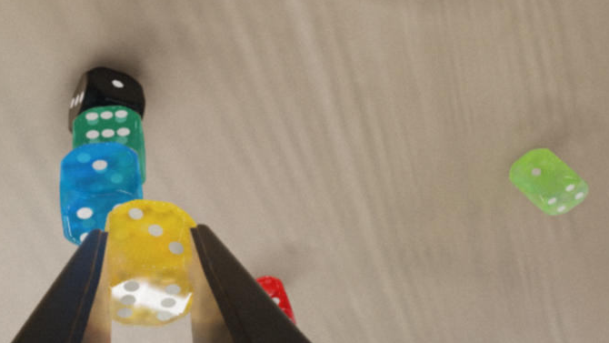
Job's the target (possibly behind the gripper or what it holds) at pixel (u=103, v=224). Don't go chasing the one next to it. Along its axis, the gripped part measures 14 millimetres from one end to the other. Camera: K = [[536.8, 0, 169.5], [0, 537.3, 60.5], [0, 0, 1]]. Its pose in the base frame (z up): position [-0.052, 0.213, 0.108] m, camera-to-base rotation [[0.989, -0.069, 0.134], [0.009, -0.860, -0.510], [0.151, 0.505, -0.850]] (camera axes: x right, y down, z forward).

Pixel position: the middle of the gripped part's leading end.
[146, 227]
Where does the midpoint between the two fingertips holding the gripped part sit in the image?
[144, 244]
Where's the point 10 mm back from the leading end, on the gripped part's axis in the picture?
[147, 278]
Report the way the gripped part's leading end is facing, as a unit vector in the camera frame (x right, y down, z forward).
[-0.06, -0.50, 0.86]
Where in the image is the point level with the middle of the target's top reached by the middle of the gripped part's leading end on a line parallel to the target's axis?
[144, 217]
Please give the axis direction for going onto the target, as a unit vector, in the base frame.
[0.00, 0.00, -1.00]
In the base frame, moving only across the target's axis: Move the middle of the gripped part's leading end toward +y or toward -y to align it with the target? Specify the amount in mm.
-y, 0.5 mm
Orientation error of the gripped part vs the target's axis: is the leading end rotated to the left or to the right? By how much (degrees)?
Right, 5 deg
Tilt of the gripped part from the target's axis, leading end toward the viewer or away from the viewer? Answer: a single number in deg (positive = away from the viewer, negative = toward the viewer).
1
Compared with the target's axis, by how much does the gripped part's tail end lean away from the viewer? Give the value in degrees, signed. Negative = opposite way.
-1
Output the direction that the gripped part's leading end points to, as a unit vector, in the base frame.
[0.09, -0.01, -1.00]
